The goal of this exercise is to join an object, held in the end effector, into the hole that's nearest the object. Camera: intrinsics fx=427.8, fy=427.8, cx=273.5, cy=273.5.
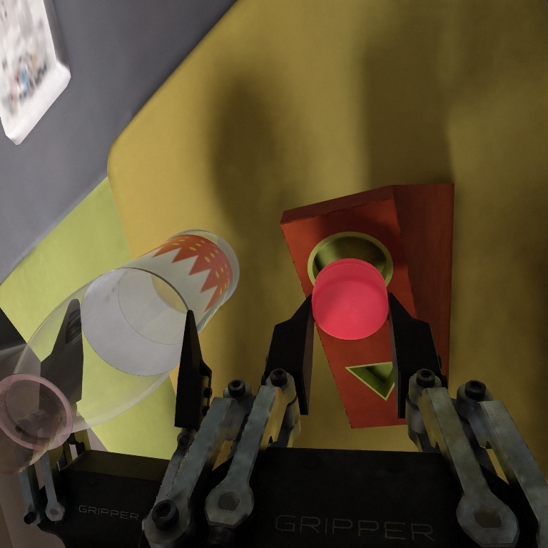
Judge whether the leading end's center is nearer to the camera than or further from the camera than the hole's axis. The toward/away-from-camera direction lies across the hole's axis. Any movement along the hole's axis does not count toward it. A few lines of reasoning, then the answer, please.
Leading end at (349, 289), hole at (349, 269)
Gap along the axis ≈ 13.6 mm
Pushed straight in, it lands at (349, 273)
Its miss has a component of 3.9 px further from the camera
Scale that way ≈ 1.77 px/mm
Offset = 3.9 / 1.77 = 2.2 mm
So: Further
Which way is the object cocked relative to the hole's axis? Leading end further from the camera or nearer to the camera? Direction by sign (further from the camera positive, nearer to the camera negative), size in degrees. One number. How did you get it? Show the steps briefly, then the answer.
If it were straight, the object would be seen about 35° from end-on
It's seen about 31° from end-on
Its rear end leans 35 - 31 = 4° nearer to the camera, so its leading end points further from the camera
So: 4
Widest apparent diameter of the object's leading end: 72 px
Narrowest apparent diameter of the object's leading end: 60 px
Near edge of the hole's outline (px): (350, 236)
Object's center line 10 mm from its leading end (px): (349, 301)
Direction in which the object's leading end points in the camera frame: [0.16, -0.48, 0.86]
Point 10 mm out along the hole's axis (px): (349, 280)
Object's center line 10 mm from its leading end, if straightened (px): (349, 302)
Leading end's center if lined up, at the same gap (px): (349, 285)
